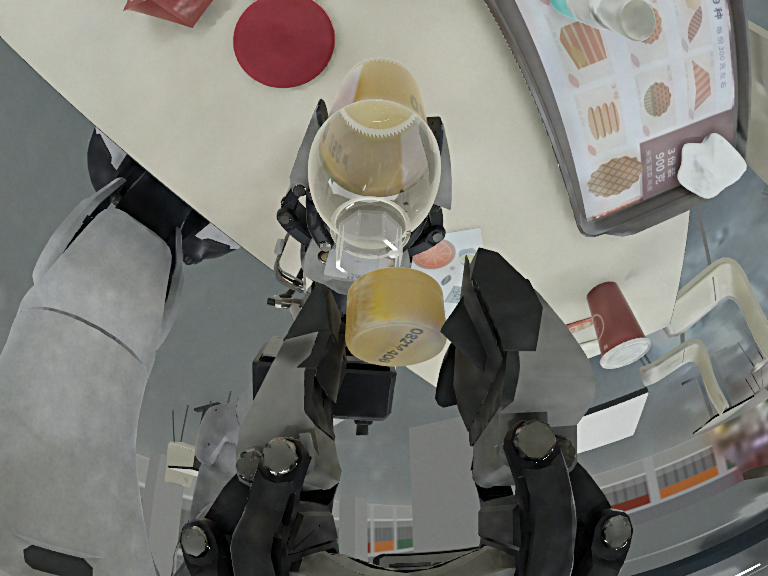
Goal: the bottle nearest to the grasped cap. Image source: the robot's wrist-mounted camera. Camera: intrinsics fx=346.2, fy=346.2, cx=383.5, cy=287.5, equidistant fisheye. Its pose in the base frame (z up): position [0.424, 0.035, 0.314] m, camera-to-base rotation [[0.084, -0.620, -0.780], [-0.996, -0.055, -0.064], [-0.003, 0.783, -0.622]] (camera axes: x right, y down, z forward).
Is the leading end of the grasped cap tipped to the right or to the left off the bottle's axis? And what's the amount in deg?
0°
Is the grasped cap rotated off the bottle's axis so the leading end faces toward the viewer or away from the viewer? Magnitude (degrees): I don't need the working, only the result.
toward, 1°
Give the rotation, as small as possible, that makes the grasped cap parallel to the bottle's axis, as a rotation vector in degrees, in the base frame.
[0, 1, 0]
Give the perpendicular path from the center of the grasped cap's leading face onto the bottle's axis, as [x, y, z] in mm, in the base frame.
[-2.6, 8.6, 0.0]
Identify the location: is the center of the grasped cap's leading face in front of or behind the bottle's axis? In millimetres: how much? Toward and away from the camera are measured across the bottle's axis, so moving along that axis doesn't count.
in front, 2 mm
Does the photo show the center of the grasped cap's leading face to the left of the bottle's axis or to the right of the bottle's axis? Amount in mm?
right, 9 mm
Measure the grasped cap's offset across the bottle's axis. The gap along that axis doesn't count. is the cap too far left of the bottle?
no
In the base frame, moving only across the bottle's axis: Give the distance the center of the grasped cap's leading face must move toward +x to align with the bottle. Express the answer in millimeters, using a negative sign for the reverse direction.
-3
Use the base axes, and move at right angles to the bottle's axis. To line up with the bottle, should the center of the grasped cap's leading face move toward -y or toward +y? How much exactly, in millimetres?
+y, 9 mm
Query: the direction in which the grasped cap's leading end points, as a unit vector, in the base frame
[0.02, 0.00, -1.00]
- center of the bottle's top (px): [368, 261]
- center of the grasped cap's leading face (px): [395, 297]
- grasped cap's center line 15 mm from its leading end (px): [396, 340]
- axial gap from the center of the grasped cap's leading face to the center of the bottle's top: 17 mm
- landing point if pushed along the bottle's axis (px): [394, 257]
